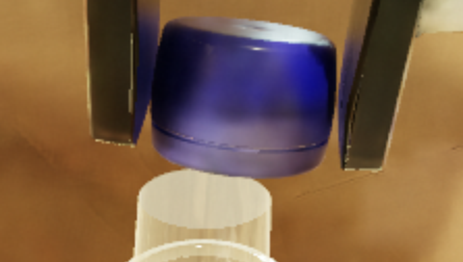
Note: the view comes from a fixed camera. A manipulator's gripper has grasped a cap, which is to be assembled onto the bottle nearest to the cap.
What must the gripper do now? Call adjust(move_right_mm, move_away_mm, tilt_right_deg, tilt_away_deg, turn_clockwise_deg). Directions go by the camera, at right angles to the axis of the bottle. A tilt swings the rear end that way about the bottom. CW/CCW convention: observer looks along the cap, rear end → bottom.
adjust(-5.5, -1.2, -3, -7, 0)
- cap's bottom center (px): [239, 152]
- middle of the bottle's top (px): [205, 196]
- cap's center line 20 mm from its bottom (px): [251, 38]
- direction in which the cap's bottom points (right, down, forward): [-0.14, 0.97, 0.21]
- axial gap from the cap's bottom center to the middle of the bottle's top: 8.1 mm
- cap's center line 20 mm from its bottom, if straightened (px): [245, 41]
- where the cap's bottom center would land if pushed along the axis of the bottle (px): [237, 193]
